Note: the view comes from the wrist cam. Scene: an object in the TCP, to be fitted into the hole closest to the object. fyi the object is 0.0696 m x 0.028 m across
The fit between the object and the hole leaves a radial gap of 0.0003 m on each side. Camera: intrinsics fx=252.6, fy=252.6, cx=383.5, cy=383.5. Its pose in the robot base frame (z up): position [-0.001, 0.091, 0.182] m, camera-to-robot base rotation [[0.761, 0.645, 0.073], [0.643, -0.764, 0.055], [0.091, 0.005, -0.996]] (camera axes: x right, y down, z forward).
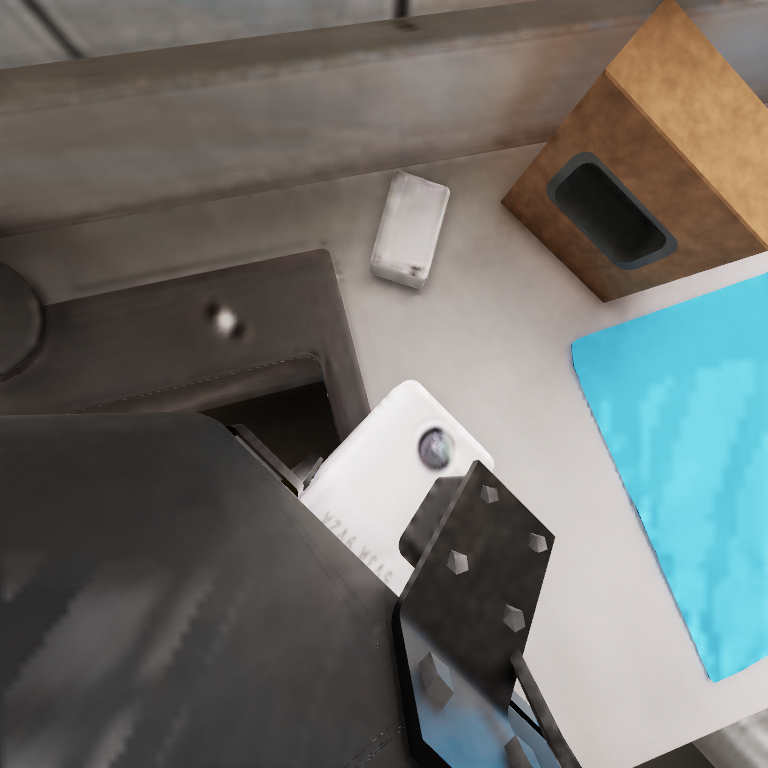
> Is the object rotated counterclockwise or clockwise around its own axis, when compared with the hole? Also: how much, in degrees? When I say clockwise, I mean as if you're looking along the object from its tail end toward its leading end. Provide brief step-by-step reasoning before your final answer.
Across its leading end, its midline runs from [409, 381] to [484, 457]
Matched to the hole, that would run from [409, 381] to [483, 457]
So it's rolled about 2° counterclockwise
=> 2° counterclockwise

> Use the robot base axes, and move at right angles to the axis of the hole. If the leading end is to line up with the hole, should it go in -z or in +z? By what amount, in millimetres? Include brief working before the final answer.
Move right ≈ -2.4 mm, along [0.94, 0.00, 0.34]
Move away from the camera ≈ 0.0 mm, along [0.34, 0.00, -0.94]
z: -2.4 × 0.34 + 0.0 × -0.94 = -0.8 mm
=> 0.8 mm -z

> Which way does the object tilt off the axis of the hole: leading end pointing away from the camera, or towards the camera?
away

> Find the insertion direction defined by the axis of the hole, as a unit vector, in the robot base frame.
[0.00, 1.00, 0.00]

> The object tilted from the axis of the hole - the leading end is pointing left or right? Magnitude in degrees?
1° left

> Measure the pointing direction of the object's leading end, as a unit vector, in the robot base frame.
[0.09, 0.95, -0.29]
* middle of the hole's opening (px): [606, 217]
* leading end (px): [447, 419]
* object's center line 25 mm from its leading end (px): [421, 452]
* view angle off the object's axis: 66°
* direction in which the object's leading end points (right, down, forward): [0.66, -0.67, 0.35]
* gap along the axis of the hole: 161.3 mm
